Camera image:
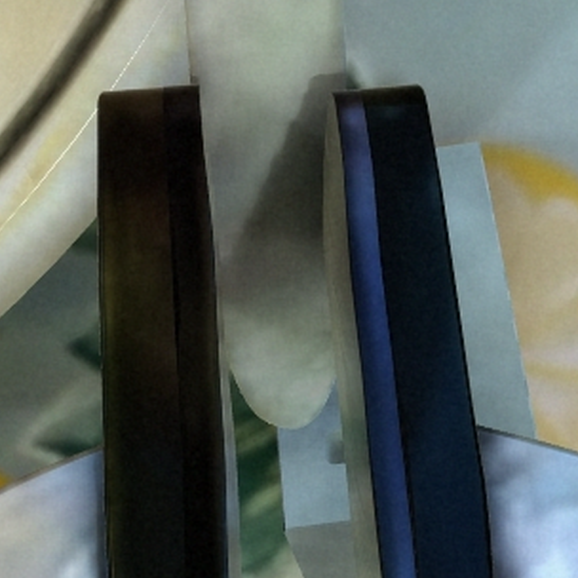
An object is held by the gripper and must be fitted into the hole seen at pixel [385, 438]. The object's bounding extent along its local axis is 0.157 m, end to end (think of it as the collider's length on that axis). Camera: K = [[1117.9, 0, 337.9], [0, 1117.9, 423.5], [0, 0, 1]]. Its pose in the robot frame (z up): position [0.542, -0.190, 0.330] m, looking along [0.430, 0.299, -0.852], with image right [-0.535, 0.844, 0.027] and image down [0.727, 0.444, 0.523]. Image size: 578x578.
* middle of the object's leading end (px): [295, 424]
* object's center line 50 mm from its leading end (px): [264, 122]
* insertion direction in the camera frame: [0.11, 0.44, 0.89]
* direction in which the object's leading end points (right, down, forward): [0.01, 0.45, 0.89]
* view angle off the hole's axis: 26°
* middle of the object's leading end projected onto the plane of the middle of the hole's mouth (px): [303, 448]

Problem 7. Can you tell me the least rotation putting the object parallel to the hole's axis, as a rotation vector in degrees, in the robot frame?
[2, 2, 5]

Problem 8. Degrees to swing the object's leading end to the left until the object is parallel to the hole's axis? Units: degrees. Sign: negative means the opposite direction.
-5

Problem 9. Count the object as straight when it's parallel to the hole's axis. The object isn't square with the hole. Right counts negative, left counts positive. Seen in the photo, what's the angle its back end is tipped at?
-5°

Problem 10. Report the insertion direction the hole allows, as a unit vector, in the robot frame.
[0.65, 0.55, -0.53]
